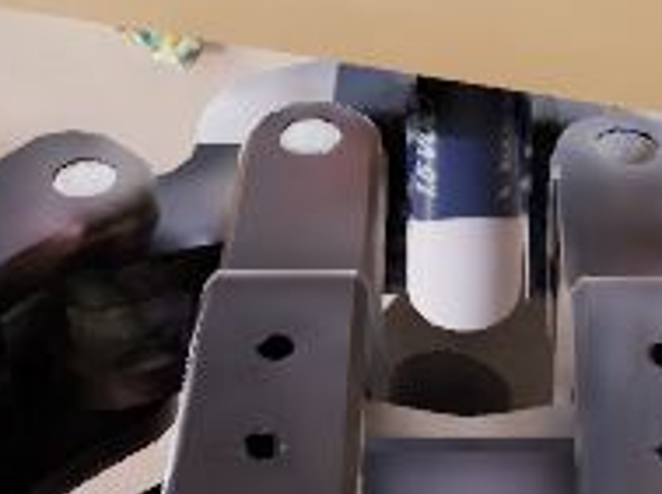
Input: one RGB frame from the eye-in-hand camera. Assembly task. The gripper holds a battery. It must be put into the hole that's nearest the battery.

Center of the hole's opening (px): [449, 394]
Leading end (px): [464, 296]
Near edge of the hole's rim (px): [440, 439]
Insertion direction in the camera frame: [-0.14, 0.83, 0.53]
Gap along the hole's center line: 11 mm
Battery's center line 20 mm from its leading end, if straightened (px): [488, 168]
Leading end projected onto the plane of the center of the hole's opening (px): [451, 362]
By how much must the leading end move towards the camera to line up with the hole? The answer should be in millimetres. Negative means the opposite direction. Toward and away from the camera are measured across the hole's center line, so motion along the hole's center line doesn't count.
6
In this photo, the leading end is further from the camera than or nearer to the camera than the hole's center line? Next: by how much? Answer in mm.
6 mm further
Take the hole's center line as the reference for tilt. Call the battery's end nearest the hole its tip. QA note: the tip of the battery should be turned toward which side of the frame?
Left
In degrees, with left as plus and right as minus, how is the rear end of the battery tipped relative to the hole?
+7°
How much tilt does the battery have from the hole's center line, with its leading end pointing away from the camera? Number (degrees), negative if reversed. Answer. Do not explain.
10
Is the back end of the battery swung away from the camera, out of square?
No
